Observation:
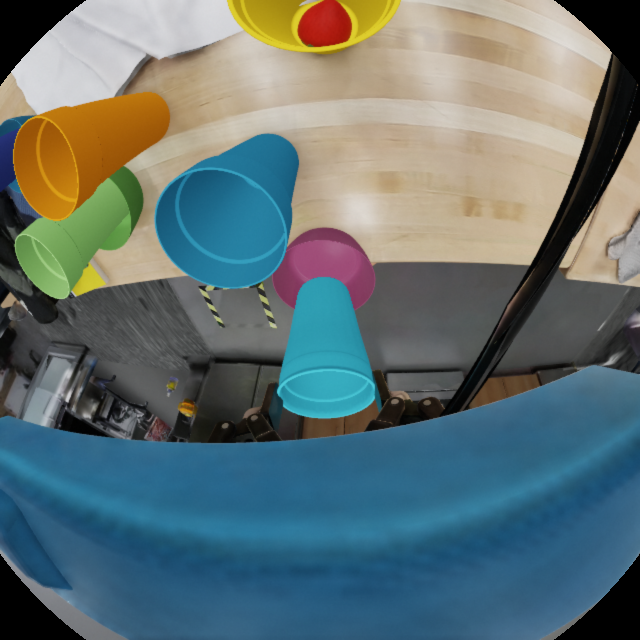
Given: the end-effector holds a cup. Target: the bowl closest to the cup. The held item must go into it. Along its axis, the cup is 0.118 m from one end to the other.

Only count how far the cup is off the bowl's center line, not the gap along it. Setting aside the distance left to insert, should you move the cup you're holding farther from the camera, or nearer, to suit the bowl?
Farther

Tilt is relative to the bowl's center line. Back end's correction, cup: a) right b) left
b

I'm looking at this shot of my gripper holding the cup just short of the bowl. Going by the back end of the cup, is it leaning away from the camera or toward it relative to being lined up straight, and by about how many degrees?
Toward the camera, 5°

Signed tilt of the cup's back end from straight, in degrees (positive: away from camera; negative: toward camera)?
-5°

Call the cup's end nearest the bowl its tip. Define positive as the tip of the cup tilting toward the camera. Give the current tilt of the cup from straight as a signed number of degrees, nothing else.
-5
